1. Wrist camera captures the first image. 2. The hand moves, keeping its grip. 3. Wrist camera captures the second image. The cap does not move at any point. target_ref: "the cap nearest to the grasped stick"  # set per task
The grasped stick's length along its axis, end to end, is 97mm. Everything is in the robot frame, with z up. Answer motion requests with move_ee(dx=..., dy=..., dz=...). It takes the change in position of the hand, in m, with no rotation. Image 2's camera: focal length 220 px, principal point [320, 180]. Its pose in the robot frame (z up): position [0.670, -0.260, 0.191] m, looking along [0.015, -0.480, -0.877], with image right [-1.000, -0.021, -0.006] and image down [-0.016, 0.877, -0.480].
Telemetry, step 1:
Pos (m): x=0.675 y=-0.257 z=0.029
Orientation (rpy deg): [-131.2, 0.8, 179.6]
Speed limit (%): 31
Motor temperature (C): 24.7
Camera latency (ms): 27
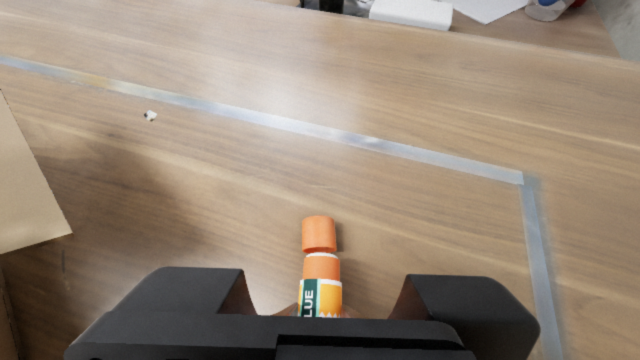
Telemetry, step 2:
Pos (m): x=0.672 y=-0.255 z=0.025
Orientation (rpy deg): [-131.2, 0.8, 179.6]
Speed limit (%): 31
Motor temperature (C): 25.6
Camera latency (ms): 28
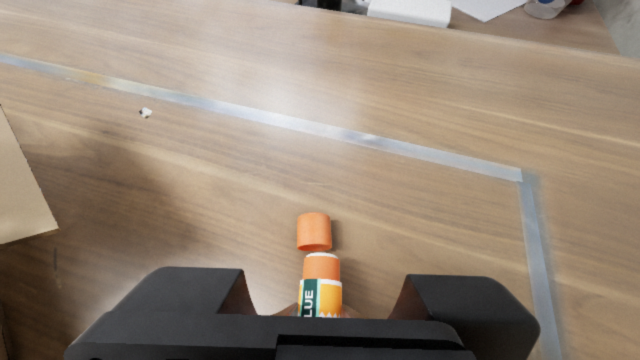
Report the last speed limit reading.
31%
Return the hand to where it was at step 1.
move_ee(dx=0.003, dy=-0.002, dz=0.004)
